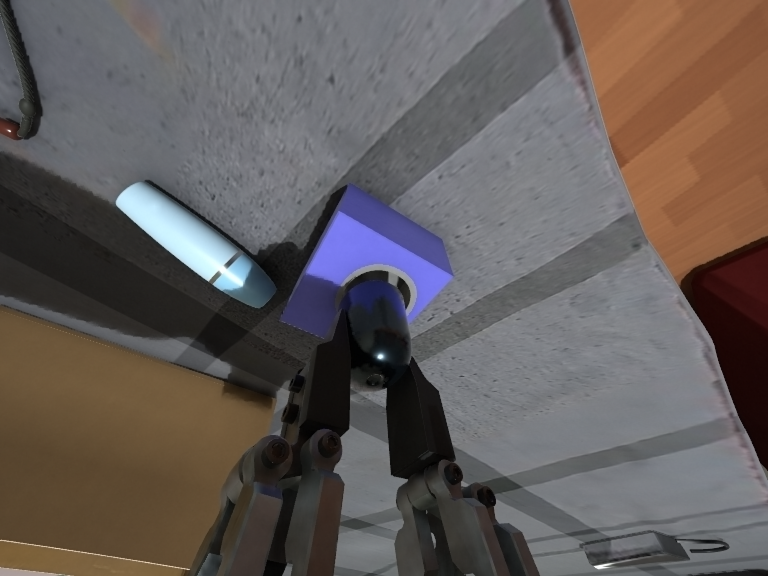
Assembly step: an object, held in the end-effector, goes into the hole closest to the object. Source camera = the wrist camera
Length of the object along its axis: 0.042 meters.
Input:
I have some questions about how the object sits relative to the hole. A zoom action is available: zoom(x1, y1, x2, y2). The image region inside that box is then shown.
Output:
zoom(250, 200, 460, 410)
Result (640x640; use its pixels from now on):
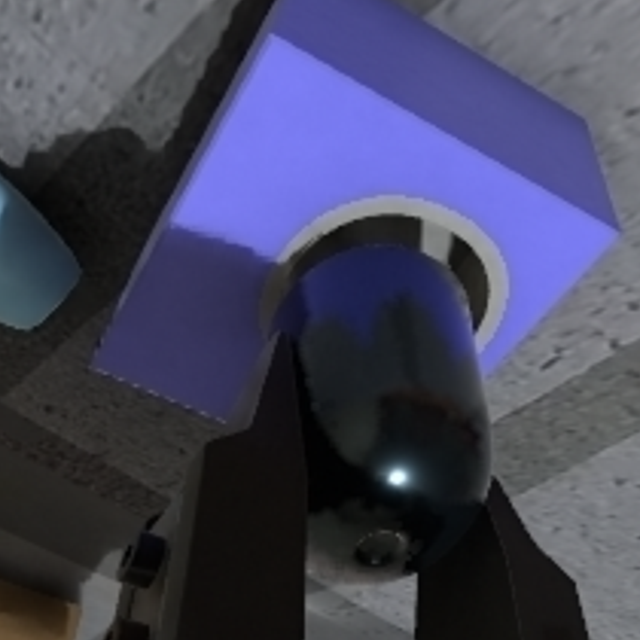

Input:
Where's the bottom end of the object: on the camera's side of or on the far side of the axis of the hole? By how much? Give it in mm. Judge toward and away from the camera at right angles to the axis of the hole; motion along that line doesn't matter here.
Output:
1.3 mm to the camera's side

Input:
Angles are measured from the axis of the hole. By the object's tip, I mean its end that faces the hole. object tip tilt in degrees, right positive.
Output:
-5.7

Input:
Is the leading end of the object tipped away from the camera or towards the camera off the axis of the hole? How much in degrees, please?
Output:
0.5° towards

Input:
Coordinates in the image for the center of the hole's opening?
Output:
(381, 309)

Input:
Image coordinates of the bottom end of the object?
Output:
(367, 331)

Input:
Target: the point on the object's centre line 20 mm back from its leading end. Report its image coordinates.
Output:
(372, 422)

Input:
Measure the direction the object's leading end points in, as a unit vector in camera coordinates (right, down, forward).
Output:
[-0.08, -0.61, 0.79]

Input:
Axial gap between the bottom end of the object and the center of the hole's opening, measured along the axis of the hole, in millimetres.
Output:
7.8 mm

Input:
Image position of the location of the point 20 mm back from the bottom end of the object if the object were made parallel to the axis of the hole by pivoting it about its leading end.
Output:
(359, 421)

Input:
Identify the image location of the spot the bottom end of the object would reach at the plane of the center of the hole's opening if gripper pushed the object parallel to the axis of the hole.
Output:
(369, 302)
